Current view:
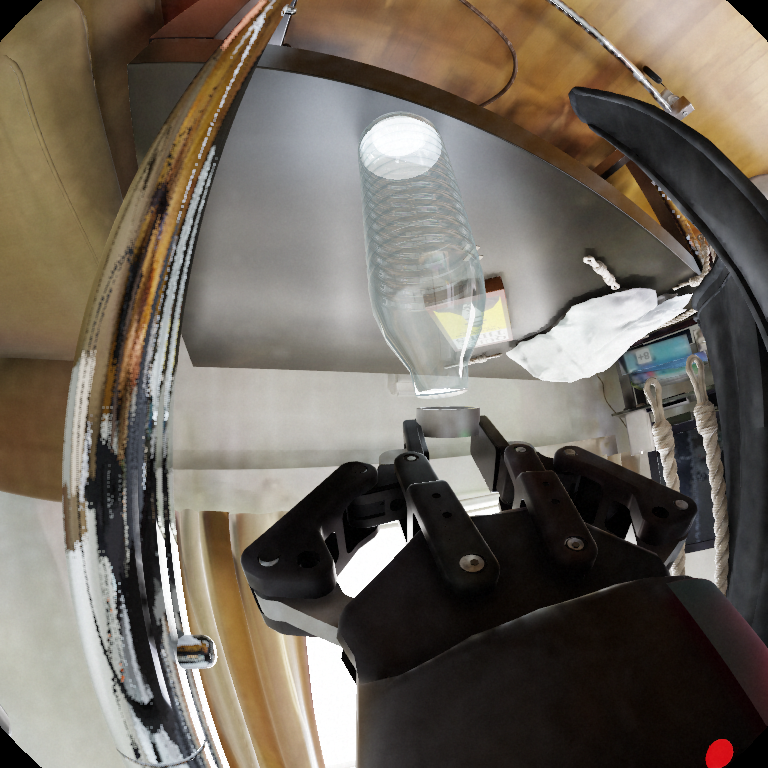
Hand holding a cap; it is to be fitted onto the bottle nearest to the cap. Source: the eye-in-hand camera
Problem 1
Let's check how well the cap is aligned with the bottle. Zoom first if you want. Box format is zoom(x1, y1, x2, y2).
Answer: zoom(390, 350, 510, 470)
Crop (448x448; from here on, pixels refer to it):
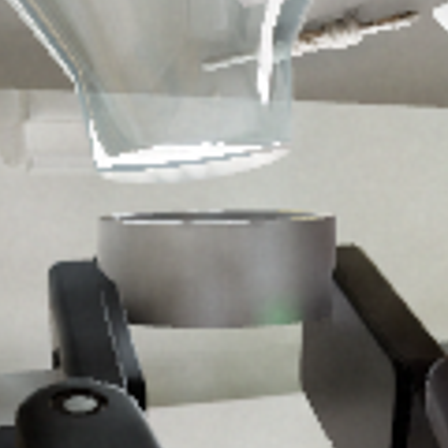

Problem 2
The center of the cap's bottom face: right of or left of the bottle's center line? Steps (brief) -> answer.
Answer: Leading end at (216, 216), bottle at (195, 158)
Gap along the axis ≈ 7.6 mm
Pushed straight on, it lands at (208, 156)
Its miss has a component of 12.9 px right
Scale that way ≈ 7.99 px/mm
Offset = 12.9 / 7.99 = 1.6 mm
Final answer: right

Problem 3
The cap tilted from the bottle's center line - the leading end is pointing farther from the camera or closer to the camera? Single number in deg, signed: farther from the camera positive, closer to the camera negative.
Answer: -14

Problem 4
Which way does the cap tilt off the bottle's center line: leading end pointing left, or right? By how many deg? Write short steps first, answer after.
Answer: Leading end at (216, 216)
10 mm back along its center line: (217, 296)
If it were straight, that would be at (226, 295)
The difference has a component of 9.6 px left
At about 8.11 px/mm, that's 9.6 / 8.11 = 1.2 mm
Its rear end leans asin(1.2 / 10) = 7° that way, so its leading end points right
Final answer: 7 degrees right

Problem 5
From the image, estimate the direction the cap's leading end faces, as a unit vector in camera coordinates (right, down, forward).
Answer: [-0.02, -1.00, 0.02]
